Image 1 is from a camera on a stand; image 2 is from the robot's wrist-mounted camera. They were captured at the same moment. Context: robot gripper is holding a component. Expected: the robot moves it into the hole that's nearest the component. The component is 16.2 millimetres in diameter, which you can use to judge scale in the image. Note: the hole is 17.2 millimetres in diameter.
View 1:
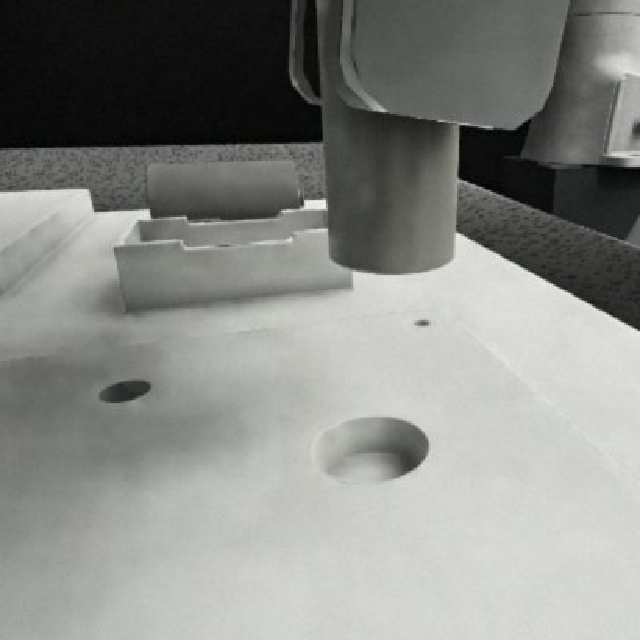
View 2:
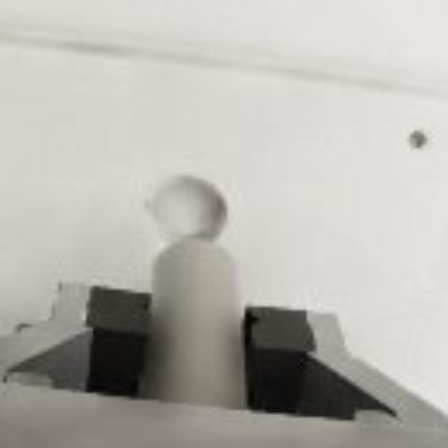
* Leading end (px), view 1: [392, 257]
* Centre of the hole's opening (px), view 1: [370, 445]
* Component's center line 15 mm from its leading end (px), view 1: [391, 136]
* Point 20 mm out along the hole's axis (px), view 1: [364, 322]
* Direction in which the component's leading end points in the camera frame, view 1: [-0.02, 0.93, 0.38]
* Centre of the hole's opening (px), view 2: [185, 214]
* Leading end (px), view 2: [194, 276]
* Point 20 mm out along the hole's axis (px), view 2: [181, 264]
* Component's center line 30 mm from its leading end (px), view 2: [192, 379]
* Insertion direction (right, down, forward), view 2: [0.04, -0.50, 0.87]
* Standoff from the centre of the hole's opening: 29.4 mm
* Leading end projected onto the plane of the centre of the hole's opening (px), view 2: [198, 200]
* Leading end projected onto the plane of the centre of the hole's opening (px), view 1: [397, 449]

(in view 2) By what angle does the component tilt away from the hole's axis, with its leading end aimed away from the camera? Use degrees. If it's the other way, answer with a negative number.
+1

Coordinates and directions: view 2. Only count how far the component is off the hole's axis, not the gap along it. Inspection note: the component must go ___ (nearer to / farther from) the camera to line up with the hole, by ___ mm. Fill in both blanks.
Farther from, 3.4 mm

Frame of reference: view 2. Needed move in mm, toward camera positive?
-3.4 mm
